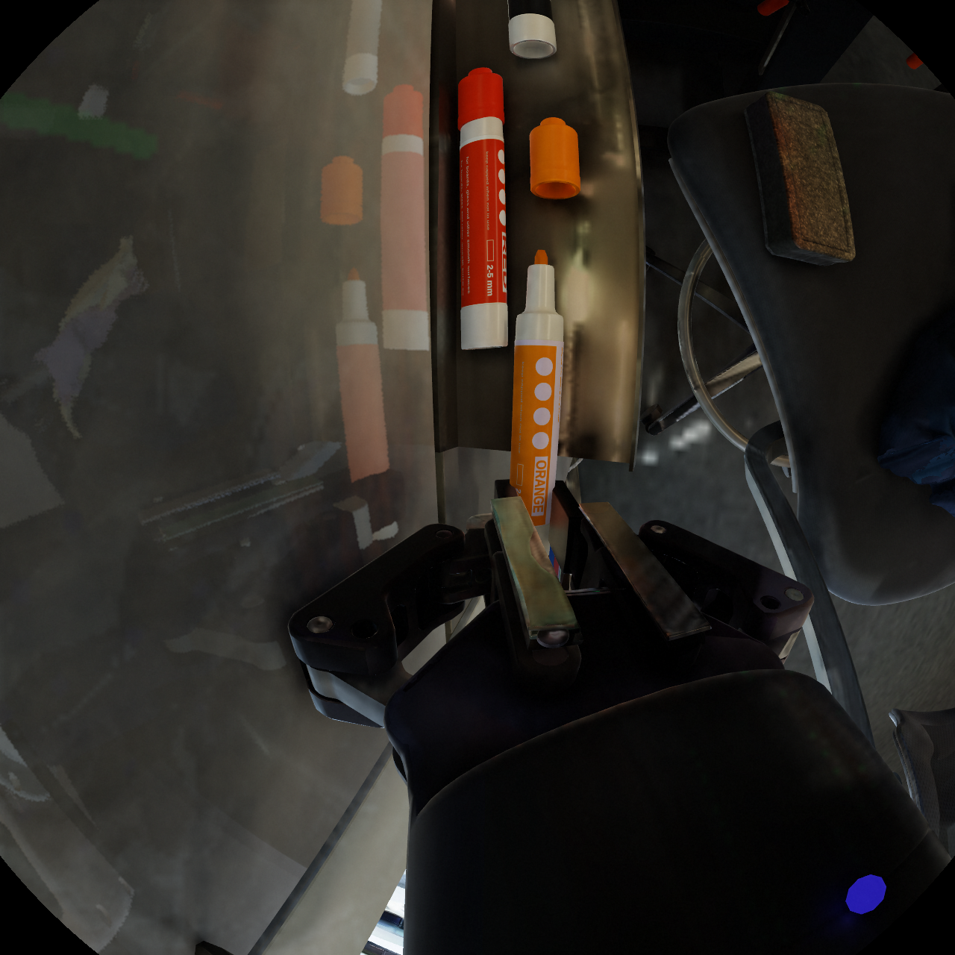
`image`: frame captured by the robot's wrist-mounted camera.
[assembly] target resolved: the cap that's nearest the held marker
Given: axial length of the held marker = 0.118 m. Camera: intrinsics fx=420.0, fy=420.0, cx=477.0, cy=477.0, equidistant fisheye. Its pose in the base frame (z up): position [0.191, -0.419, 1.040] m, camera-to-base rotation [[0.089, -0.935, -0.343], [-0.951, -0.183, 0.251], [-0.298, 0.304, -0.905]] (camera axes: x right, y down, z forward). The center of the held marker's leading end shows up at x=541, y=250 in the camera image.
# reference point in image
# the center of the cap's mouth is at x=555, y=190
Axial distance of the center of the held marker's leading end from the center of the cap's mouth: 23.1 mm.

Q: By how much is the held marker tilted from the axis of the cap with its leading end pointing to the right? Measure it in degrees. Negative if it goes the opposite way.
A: 1
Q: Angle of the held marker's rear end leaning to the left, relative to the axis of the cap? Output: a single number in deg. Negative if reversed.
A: 1
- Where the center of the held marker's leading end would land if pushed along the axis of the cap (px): x=539, y=193
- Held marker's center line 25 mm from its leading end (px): x=541, y=317
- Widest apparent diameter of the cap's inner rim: 39 px
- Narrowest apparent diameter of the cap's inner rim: 15 px
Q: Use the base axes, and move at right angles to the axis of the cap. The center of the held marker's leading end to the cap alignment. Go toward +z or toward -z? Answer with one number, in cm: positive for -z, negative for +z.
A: -0.2
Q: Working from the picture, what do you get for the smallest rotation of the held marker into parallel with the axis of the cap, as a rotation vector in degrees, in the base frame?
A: [0, 0, 1]
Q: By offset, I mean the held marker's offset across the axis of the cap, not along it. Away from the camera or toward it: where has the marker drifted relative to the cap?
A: Away from it
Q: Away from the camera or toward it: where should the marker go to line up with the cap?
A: Toward it
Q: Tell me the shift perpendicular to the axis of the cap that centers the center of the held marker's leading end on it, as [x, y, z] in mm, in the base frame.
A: [0.9, -6.1, 2.1]
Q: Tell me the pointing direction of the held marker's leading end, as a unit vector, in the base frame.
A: [0.99, 0.10, -0.06]
